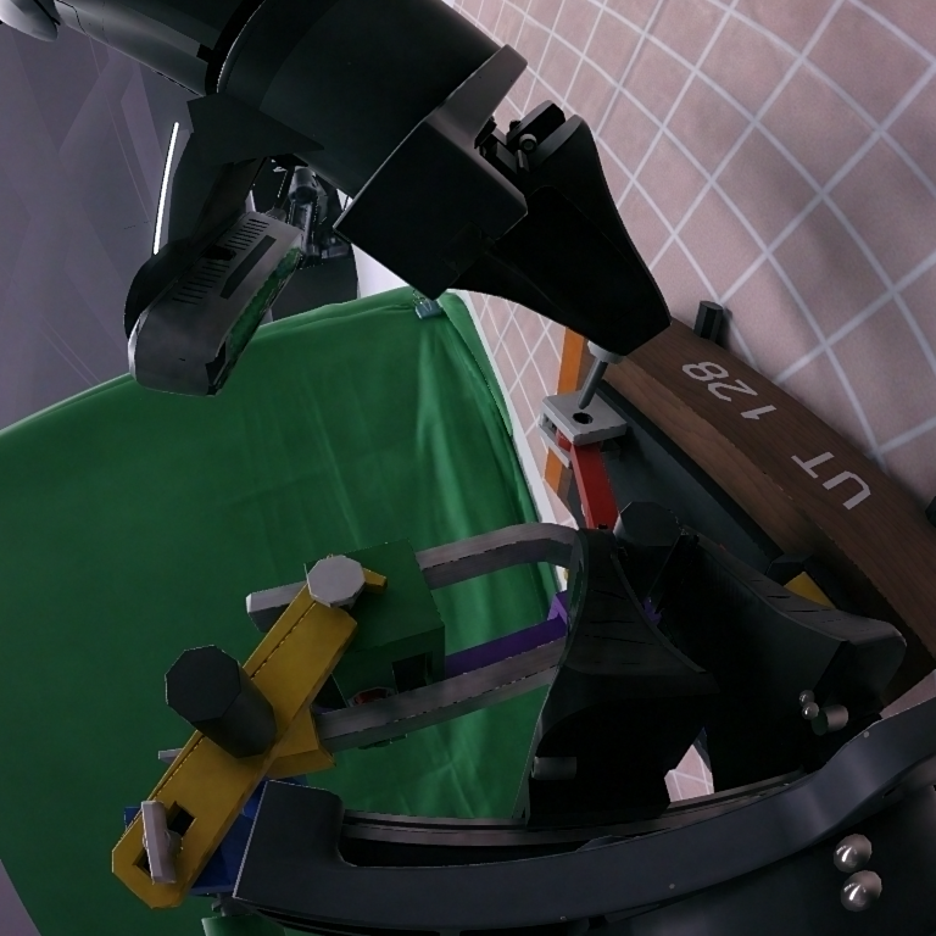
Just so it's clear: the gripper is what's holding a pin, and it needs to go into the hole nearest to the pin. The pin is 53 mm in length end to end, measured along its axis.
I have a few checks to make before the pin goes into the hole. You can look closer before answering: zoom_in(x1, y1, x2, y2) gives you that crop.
zoom_in(510, 320, 640, 450)
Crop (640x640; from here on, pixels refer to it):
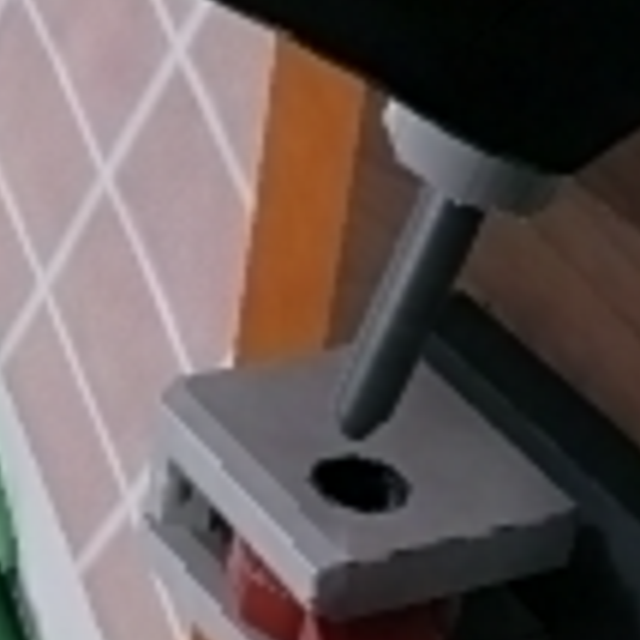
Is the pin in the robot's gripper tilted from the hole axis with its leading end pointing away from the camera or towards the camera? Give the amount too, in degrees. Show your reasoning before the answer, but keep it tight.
If it were straight, the pin would be seen about 59° from end-on
It's seen about 55° from end-on
Its rear end leans 59 - 55 = 4° towards the camera, so its leading end points away from the camera
So: Away, 4°
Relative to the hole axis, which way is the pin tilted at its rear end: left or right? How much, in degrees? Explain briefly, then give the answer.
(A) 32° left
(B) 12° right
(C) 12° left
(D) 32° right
Leading end at [349, 430]
20 mm back along its center line: [442, 227]
If it were straight, that would be at [389, 200]
The difference has a component of 57.0 px right
At about 13.66 px/mm, that's 57.0 / 13.66 = 4.2 mm
Its rear end leans asin(4.2 / 20) = 12° that way, so its leading end points left
So: B
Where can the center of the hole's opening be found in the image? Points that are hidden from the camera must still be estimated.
[360, 484]
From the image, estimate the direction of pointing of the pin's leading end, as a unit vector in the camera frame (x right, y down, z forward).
[-0.19, 0.65, 0.73]
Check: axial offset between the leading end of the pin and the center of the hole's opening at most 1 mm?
No
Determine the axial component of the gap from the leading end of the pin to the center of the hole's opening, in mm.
5.7 mm
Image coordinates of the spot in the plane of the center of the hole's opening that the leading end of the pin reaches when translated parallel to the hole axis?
[338, 492]
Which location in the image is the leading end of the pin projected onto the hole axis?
[371, 423]
